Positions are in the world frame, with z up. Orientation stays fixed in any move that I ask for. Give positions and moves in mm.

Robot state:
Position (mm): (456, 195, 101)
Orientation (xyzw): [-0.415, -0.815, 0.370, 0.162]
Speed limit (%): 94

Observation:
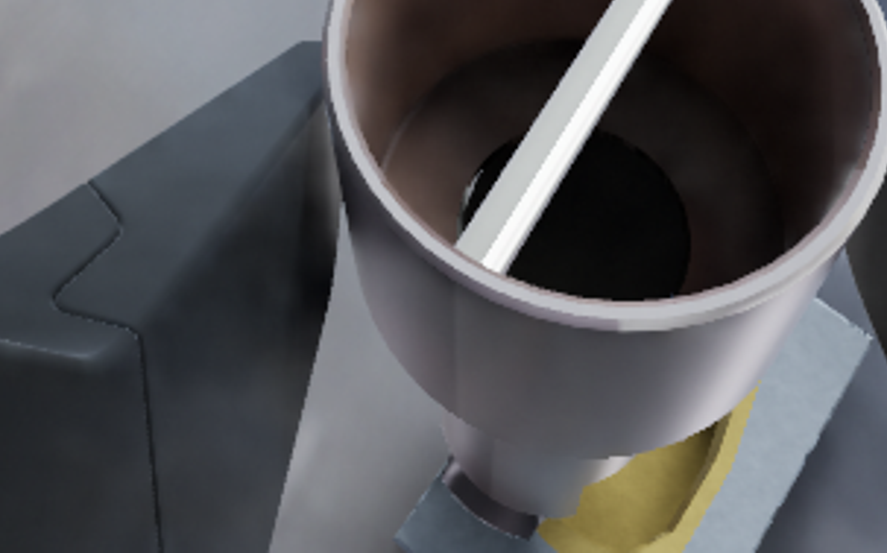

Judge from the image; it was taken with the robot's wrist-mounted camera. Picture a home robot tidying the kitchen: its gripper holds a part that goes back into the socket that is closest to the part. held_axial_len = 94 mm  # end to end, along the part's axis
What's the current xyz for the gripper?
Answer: (456, 195, 101)
